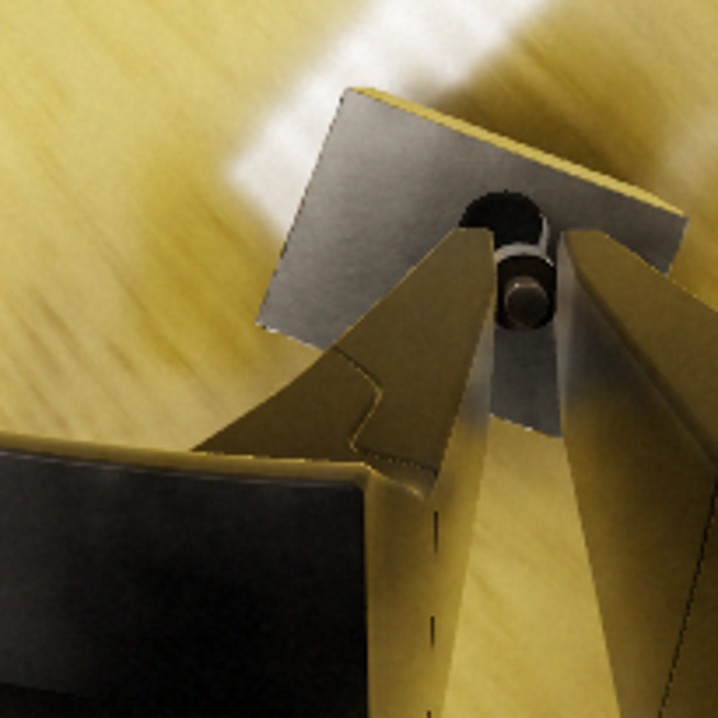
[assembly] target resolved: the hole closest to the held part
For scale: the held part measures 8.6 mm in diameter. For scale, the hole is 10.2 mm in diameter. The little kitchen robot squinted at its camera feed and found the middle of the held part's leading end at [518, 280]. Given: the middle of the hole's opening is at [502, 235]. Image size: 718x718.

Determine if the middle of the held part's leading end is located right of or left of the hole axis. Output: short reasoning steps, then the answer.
Leading end at [518, 280], hole at [502, 235]
Gap along the axis ≈ 1.1 mm
Pushed straight in, it lands at [518, 278]
Its miss has a component of 15.5 px right
Scale that way ≈ 8.86 px/mm
Offset = 15.5 / 8.86 = 1.7 mm
Answer: right
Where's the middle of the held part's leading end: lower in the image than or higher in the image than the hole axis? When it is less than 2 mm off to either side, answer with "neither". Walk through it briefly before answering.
Leading end at [518, 280], hole at [502, 235]
Gap along the axis ≈ 1.1 mm
Pushed straight in, it lands at [518, 278]
Its miss has a component of 43.4 px down in the image
Scale that way ≈ 8.69 px/mm
Offset = 43.4 / 8.69 = 5.0 mm
Answer: lower
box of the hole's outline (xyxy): [457, 190, 547, 279]
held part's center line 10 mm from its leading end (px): [524, 299]
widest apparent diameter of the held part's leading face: 77 px
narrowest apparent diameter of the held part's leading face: 73 px
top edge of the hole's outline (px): [503, 190]
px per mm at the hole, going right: 8.9
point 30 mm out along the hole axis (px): [513, 284]
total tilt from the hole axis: 2°
